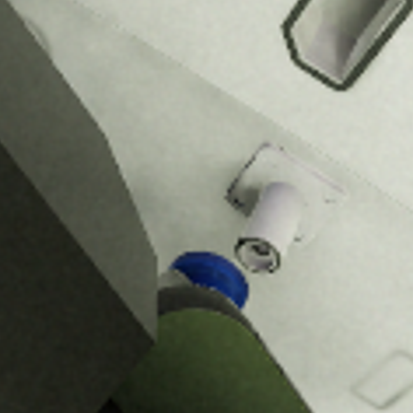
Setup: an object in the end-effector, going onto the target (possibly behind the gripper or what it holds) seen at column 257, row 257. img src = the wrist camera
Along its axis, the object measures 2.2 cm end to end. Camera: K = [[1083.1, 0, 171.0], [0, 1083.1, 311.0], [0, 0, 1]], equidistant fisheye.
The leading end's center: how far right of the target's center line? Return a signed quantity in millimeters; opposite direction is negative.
-5.7
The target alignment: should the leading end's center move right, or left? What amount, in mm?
5.7 mm right
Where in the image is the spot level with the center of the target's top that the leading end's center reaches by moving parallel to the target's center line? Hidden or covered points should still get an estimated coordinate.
(220,258)
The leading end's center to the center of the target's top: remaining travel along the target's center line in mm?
5.7 mm
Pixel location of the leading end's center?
(209,281)
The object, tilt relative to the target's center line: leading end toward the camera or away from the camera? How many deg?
4° away
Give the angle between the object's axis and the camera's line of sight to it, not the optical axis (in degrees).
47
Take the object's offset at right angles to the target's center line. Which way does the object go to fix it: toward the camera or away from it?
Toward the camera, 4.4 mm.
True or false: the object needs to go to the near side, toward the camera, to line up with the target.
True
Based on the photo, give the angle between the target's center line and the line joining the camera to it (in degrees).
49
